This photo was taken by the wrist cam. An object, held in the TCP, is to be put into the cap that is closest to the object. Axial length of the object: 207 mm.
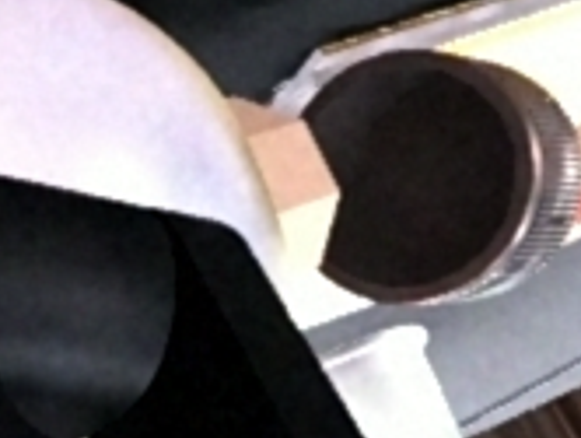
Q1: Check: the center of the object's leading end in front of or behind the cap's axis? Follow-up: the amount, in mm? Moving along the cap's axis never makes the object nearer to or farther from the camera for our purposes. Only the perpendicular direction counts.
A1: behind, 16.5 mm
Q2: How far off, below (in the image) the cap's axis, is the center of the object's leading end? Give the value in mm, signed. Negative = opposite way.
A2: +3.7
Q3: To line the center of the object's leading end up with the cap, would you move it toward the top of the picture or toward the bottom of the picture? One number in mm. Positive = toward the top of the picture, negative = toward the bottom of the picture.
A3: +3.7
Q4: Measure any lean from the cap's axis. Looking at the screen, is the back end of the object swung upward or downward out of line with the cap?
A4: downward
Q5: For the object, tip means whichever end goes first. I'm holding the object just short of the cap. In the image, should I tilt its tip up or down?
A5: Down
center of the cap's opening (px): (401,177)
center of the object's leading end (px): (245,197)
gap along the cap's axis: 6.4 mm
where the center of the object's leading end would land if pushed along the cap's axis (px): (269,198)
